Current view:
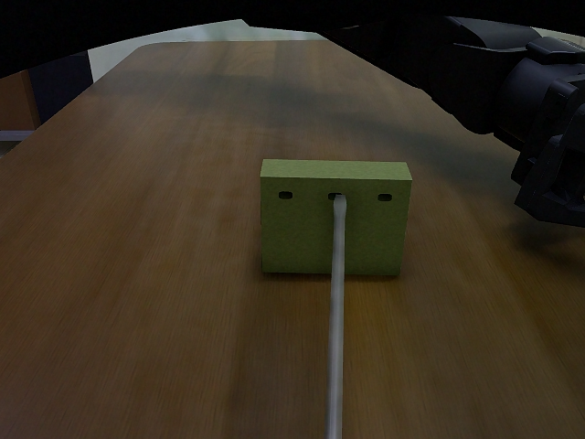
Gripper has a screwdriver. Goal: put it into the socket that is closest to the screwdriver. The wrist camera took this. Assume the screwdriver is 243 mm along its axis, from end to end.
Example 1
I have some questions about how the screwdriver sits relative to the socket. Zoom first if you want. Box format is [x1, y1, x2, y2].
[290, 160, 390, 260]
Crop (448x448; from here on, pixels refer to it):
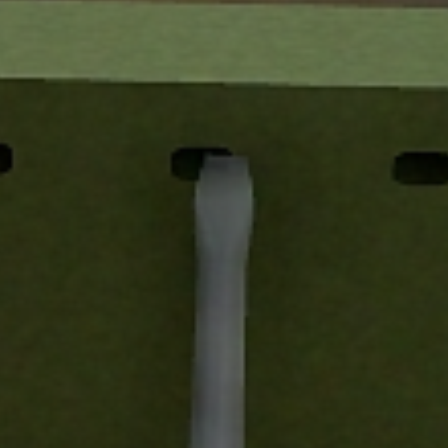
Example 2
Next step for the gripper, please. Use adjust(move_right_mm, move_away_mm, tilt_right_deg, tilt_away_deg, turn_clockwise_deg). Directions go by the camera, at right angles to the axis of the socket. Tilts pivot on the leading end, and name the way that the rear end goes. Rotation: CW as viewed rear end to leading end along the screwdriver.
adjust(-2.6, 2.7, 4, 0, 0)
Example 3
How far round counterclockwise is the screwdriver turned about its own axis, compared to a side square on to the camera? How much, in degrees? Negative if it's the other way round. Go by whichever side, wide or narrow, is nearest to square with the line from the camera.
-3.2
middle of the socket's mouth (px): (202, 163)
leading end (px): (225, 158)
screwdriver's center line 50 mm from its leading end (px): (216, 407)
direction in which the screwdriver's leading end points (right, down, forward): [0.09, -0.49, 0.86]
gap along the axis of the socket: 4.6 mm
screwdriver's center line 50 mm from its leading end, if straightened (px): (251, 403)
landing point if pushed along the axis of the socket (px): (223, 139)
